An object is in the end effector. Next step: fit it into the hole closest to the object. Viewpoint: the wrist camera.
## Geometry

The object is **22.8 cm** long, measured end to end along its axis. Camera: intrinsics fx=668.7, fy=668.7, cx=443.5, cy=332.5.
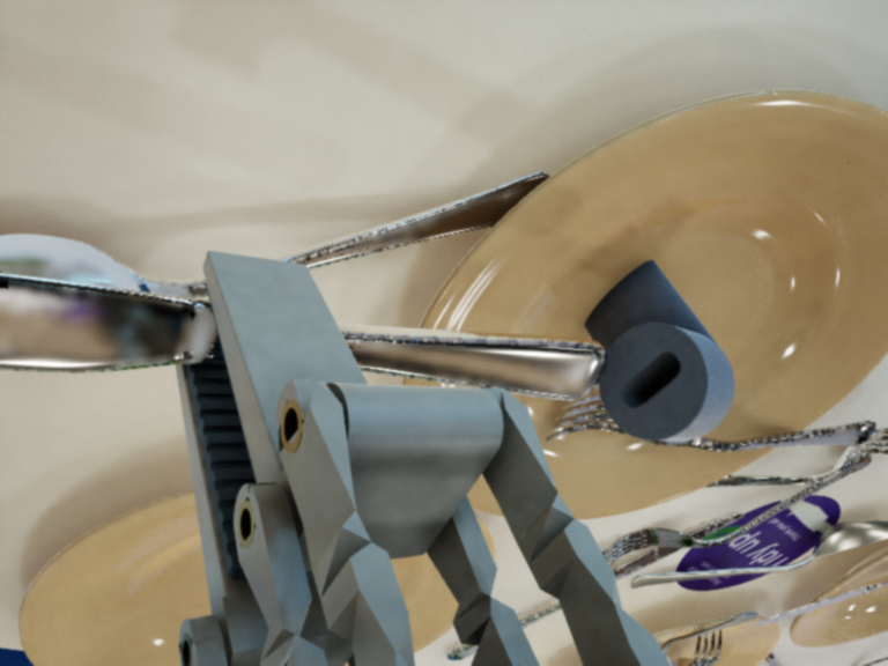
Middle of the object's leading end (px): x=599, y=372
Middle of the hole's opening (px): x=650, y=380
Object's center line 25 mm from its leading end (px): x=535, y=366
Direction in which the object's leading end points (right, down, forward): [0.82, 0.11, 0.56]
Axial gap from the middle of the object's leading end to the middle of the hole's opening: 28.1 mm
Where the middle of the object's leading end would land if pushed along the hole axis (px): x=645, y=379

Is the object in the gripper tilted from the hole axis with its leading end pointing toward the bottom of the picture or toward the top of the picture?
Up

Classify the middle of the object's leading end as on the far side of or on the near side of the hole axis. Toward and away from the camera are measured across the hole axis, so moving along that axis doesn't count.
Far side

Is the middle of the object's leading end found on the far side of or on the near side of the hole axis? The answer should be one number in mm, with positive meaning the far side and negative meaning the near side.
1.7

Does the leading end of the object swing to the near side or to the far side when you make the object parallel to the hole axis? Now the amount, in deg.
12° to the far side

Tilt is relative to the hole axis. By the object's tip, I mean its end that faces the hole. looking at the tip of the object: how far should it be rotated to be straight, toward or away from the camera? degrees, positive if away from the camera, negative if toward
+12°
